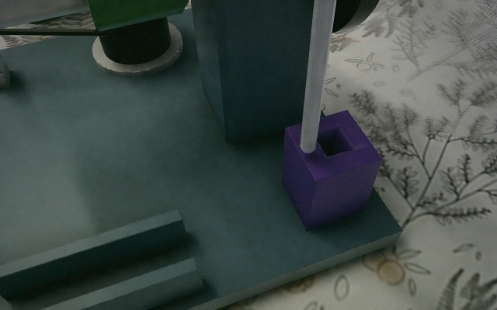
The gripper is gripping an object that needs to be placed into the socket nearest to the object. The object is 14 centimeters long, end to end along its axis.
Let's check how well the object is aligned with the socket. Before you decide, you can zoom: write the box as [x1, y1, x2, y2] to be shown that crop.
[220, 50, 390, 220]
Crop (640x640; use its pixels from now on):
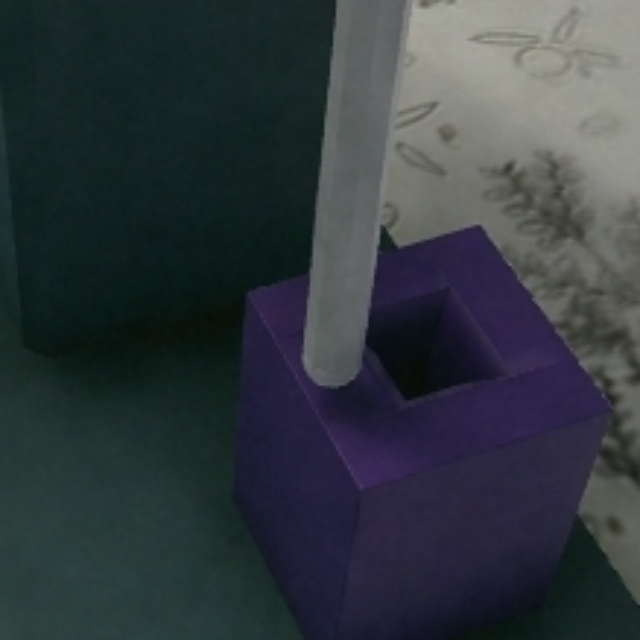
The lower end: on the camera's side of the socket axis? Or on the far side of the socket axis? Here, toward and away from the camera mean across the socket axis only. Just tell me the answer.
camera's side
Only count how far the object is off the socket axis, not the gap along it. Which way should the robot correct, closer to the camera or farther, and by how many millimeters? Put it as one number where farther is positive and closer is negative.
+7.7 mm
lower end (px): (330, 376)
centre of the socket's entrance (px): (424, 347)
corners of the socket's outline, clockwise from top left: (345, 322), (449, 291), (505, 373), (397, 407)
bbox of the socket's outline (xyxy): [345, 291, 505, 407]
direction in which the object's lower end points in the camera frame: [0.03, 0.63, 0.77]
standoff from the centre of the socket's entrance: 2.7 mm
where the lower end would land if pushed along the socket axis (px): (327, 395)
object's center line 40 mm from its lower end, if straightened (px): (377, 28)
